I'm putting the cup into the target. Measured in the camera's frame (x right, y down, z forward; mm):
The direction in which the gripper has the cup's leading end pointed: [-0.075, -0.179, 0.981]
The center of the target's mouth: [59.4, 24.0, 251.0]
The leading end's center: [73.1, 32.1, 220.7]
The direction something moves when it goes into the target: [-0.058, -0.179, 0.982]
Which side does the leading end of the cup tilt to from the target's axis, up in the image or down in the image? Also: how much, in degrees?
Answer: 0°
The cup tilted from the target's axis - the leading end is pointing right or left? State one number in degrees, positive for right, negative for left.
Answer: -1
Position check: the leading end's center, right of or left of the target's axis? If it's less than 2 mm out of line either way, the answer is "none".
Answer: right
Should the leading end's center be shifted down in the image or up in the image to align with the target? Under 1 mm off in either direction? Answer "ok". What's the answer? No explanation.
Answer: up
